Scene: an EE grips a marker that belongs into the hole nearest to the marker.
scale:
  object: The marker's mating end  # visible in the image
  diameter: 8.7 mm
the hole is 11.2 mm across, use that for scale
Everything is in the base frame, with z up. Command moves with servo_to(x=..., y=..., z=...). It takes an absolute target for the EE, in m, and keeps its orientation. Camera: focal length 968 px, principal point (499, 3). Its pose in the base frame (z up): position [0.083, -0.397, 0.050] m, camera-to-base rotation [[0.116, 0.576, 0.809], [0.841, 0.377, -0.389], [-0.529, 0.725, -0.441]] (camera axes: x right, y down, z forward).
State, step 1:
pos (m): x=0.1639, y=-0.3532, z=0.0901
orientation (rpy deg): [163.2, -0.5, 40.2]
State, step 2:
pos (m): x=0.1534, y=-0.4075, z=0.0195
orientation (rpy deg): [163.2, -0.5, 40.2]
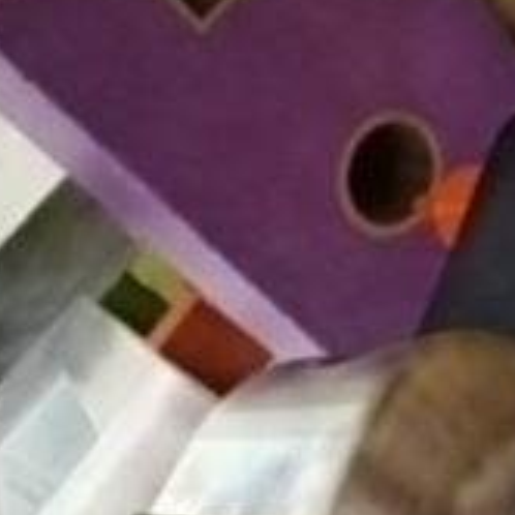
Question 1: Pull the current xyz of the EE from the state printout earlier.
x=0.1534, y=-0.4075, z=0.0195

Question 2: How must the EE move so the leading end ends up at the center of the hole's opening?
servo_to(x=0.1515, y=-0.4114, z=0.0184)
